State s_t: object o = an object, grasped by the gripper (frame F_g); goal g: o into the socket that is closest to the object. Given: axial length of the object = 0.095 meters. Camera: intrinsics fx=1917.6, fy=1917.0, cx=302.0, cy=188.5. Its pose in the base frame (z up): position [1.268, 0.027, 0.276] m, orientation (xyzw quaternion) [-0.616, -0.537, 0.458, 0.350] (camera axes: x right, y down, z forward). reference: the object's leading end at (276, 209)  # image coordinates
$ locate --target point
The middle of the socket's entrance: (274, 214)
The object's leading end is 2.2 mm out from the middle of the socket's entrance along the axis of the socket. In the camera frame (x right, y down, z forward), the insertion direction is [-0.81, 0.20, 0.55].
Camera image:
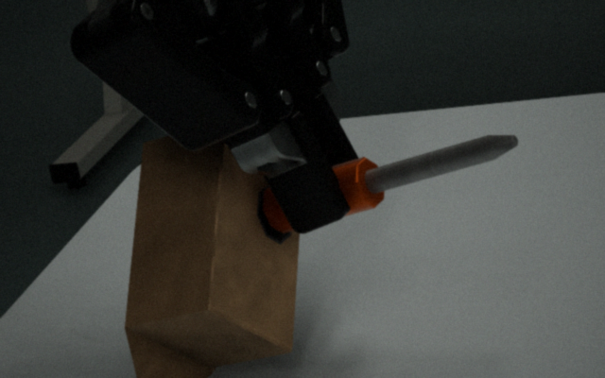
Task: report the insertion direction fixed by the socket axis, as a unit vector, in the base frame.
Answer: [-0.45, -0.86, -0.22]
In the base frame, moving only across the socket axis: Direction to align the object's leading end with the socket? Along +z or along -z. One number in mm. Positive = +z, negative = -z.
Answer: -2.0
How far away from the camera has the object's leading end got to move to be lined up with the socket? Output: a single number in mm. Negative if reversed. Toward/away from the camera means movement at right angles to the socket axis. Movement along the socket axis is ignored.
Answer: 2.0
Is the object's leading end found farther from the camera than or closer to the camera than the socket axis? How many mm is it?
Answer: 2.0 mm closer
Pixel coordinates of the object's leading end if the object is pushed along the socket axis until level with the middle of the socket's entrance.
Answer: (270, 210)
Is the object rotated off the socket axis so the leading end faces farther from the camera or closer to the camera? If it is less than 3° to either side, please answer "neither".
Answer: neither
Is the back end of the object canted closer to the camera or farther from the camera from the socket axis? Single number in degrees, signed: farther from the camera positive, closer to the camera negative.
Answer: -1
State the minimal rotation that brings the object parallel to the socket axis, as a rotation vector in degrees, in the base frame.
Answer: [-2, 1, 0]
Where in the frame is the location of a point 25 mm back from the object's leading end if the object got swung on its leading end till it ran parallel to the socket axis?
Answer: (336, 194)
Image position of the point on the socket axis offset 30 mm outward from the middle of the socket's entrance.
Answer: (347, 196)
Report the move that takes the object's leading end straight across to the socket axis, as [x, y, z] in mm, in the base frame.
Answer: [-1.1, 1.1, -2.0]
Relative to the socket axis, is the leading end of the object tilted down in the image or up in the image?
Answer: Down
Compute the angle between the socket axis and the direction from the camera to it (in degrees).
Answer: 55
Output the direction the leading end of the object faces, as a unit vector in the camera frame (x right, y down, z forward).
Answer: [-0.79, 0.23, 0.57]
